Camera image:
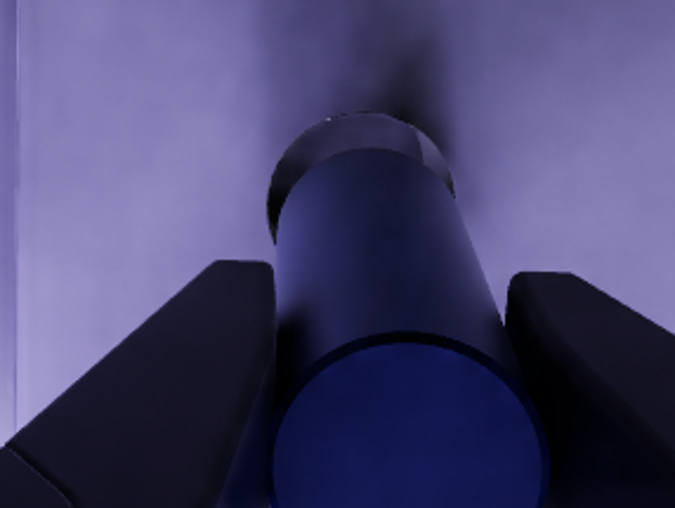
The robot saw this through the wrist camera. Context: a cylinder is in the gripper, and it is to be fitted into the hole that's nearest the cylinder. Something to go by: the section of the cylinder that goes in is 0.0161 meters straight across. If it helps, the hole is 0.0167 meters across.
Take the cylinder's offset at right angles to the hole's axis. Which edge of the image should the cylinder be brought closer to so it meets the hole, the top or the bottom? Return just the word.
top

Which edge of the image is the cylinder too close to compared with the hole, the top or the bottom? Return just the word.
bottom

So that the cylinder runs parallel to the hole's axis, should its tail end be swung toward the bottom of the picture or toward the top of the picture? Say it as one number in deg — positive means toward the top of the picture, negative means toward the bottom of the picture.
0.3

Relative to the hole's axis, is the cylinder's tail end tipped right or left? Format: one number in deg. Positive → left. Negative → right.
6.8

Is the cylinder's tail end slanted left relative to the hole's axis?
Yes

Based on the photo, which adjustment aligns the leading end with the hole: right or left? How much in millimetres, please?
0.0 mm

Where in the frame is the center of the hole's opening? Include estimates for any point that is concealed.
[361, 205]

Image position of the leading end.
[369, 236]

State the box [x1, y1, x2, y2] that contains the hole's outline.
[268, 114, 453, 295]

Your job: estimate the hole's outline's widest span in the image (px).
187 px

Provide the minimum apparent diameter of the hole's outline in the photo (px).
178 px

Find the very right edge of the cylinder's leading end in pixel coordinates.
[462, 238]

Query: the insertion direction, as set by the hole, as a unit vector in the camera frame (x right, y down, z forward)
[-0.05, -0.15, 0.99]

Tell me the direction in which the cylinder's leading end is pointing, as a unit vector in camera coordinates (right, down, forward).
[0.07, -0.16, 0.99]

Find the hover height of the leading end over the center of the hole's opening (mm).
4.8 mm

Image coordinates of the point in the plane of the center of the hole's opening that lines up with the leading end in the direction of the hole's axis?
[360, 222]

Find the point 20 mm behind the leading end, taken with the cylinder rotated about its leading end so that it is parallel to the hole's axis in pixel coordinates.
[413, 307]

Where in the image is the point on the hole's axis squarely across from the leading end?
[370, 219]

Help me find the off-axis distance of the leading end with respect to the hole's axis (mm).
1.6 mm
